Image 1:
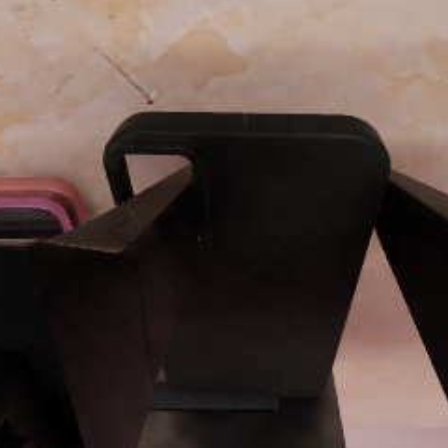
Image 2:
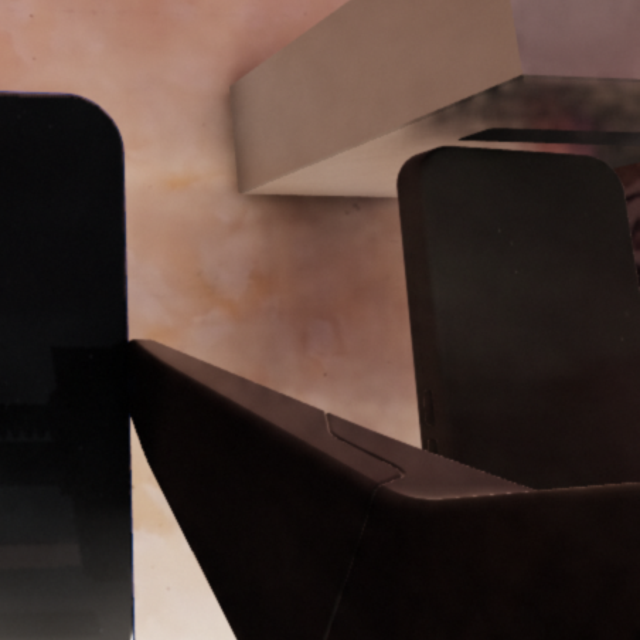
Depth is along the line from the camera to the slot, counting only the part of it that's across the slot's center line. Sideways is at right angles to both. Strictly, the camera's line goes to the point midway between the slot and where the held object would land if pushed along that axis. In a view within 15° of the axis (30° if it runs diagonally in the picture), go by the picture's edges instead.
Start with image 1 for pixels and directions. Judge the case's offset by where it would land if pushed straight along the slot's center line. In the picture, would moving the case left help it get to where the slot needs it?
Yes

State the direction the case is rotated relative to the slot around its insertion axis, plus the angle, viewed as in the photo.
clockwise, 2°

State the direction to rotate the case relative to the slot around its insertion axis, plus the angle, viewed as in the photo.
counterclockwise, 2°
